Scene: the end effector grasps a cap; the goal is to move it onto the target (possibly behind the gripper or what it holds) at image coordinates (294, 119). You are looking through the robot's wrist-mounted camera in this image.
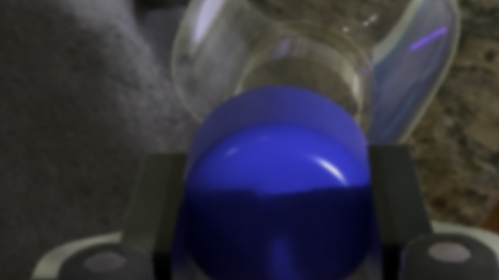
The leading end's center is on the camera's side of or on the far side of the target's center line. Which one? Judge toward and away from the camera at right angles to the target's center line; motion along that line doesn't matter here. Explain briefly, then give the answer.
Leading end at (279, 173), target at (294, 119)
Gap along the axis ≈ 30.4 mm
Pushed straight on, it lands at (293, 110)
Its miss has a component of 7.9 px towards the camera
Scale that way ≈ 4.79 px/mm
Offset = 7.9 / 4.79 = 1.6 mm
Answer: camera's side
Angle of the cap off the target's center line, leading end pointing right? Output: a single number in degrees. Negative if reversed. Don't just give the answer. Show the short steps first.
Leading end at (279, 173)
20 mm back along its center line: (277, 226)
If it were straight, that would be at (266, 226)
The difference has a component of 10.6 px right
At about 6.7 px/mm, that's 10.6 / 6.7 = 1.6 mm
Its tail end leans asin(1.6 / 20) = 5° that way, so its leading end points left
Answer: -5
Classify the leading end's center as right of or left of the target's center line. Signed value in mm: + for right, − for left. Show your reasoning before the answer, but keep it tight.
Leading end at (279, 173), target at (294, 119)
Gap along the axis ≈ 30.4 mm
Pushed straight on, it lands at (293, 110)
Its miss has a component of 2.3 px left
Scale that way ≈ 5.14 px/mm
Offset = 2.3 / 5.14 = 0.4 mm
Answer: -0.4
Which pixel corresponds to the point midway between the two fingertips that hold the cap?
(278, 201)
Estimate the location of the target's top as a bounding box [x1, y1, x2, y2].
[229, 57, 359, 178]
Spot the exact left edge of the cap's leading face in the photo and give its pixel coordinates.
(187, 154)
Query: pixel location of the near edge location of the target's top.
(308, 57)
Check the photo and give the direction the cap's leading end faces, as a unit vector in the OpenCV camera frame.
[0.04, -0.34, 0.94]
